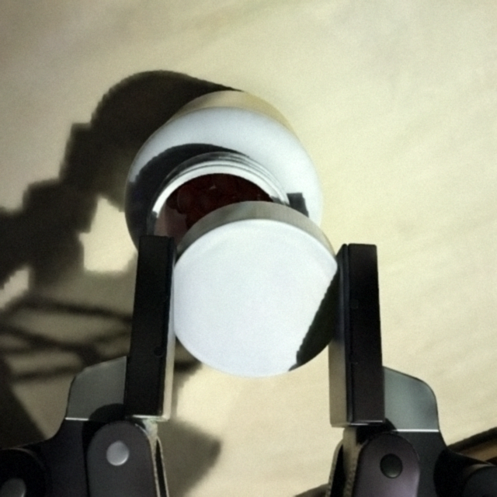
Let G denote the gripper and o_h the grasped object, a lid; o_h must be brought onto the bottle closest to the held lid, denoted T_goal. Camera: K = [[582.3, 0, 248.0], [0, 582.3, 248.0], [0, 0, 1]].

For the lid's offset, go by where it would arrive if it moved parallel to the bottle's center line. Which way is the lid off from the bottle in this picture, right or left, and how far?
Right, 8.8 mm
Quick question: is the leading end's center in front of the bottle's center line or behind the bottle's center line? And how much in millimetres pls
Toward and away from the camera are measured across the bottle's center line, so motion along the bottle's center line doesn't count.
Behind, 9.0 mm
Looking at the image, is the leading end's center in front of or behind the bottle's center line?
Behind
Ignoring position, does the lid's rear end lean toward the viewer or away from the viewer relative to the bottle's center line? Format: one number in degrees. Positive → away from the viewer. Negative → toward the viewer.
4.6
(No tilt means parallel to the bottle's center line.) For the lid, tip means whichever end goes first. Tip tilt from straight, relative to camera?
4.6° toward the camera.
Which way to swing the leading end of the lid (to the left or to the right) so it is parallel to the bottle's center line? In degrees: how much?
Right, 0.8°
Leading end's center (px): (254, 280)
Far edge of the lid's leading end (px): (250, 351)
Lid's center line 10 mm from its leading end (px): (255, 300)
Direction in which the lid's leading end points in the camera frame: [-0.02, -0.40, 0.92]
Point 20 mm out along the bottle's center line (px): (215, 266)
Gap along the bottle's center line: 4.8 mm
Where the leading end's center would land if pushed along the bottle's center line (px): (254, 273)
